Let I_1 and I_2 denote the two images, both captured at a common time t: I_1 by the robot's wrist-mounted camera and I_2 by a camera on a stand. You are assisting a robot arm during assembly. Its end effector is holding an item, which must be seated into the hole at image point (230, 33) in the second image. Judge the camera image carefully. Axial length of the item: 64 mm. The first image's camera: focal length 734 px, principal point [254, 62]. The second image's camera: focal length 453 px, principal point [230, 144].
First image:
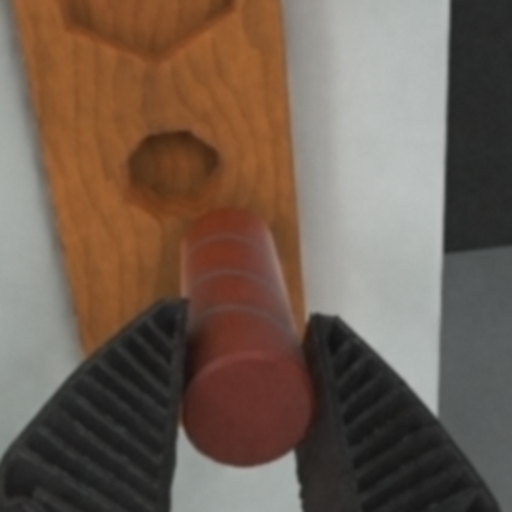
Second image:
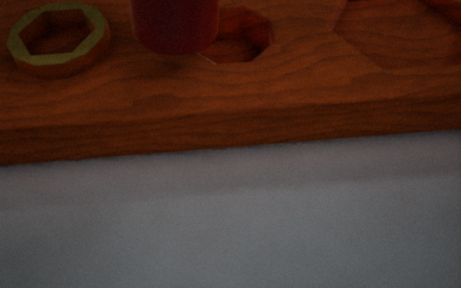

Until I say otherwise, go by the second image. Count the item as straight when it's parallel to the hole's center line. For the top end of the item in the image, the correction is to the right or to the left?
left
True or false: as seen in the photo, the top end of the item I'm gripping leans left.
False
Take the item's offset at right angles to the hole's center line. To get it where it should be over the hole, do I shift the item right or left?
right
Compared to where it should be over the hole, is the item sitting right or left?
left
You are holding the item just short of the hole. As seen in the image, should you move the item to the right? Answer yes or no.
Yes
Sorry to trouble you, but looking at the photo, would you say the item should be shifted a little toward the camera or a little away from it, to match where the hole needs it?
away
